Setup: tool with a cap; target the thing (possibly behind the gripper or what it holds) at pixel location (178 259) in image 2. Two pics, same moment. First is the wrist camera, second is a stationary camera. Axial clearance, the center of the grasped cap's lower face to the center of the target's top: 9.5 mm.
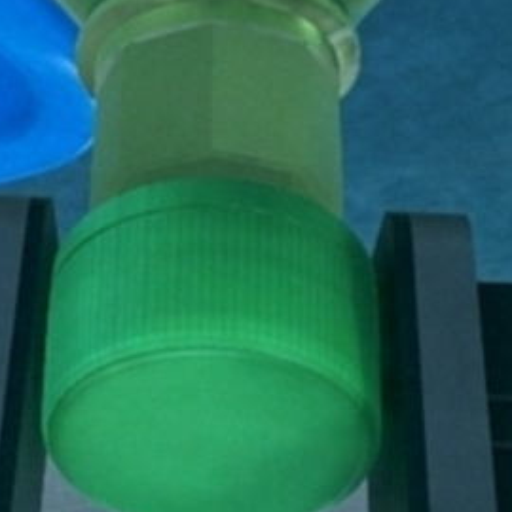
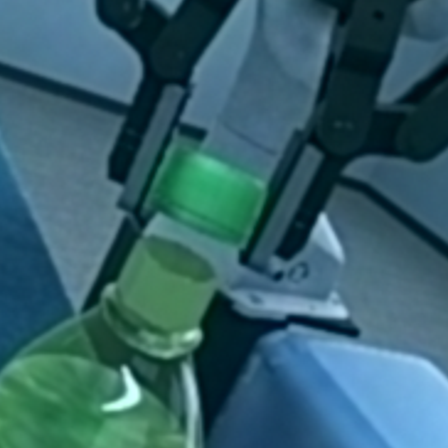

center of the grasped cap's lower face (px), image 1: [212, 289]
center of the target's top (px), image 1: [213, 215]
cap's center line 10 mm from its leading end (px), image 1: [210, 373]
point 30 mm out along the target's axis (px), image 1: [211, 510]
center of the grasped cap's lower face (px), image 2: [193, 225]
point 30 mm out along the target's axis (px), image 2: [225, 163]
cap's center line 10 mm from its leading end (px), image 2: [208, 192]
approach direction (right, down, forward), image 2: [-0.41, 0.89, 0.20]
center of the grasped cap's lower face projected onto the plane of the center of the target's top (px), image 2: [179, 255]
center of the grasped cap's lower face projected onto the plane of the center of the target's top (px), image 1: [212, 201]
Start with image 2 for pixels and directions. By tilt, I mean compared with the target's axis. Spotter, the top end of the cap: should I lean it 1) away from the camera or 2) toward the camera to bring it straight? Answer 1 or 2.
2
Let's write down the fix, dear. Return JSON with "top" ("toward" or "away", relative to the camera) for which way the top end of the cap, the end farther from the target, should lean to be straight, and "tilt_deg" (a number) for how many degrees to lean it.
{"top": "toward", "tilt_deg": 15.1}
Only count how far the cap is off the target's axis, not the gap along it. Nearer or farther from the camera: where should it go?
nearer
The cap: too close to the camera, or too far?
Too far
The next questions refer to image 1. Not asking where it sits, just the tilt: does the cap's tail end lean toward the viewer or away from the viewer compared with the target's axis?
toward
